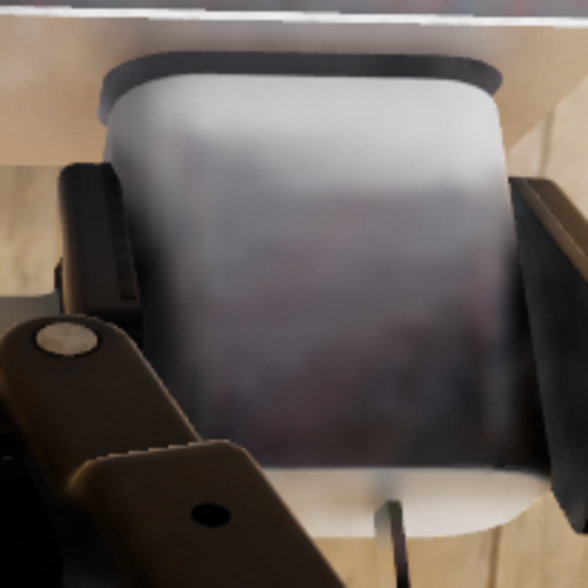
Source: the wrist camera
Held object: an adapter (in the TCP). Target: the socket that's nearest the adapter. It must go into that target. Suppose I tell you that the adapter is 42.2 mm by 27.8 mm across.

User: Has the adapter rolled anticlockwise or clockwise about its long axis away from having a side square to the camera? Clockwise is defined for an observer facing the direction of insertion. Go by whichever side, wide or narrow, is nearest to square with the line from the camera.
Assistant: clockwise

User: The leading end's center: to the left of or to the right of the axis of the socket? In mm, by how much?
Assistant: 0.0 mm

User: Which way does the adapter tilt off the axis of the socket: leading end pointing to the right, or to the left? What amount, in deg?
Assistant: left, 2 deg

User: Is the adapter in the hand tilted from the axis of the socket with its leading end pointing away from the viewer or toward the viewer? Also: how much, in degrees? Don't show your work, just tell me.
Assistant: away, 9 deg

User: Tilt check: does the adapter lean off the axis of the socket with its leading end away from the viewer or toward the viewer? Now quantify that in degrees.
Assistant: away, 9 deg

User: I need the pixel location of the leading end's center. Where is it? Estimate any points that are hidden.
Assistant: [293, 136]

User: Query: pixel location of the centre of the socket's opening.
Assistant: [292, 101]

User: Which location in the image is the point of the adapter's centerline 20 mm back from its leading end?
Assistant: [307, 302]

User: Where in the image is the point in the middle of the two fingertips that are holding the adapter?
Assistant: [293, 246]

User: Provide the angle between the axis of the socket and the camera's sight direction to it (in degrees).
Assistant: 70 deg

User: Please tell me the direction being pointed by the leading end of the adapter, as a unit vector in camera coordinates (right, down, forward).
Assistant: [-0.01, -0.90, 0.44]

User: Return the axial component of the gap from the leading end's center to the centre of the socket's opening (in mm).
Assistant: 4.3 mm

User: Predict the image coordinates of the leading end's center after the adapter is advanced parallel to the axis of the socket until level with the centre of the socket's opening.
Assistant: [292, 100]
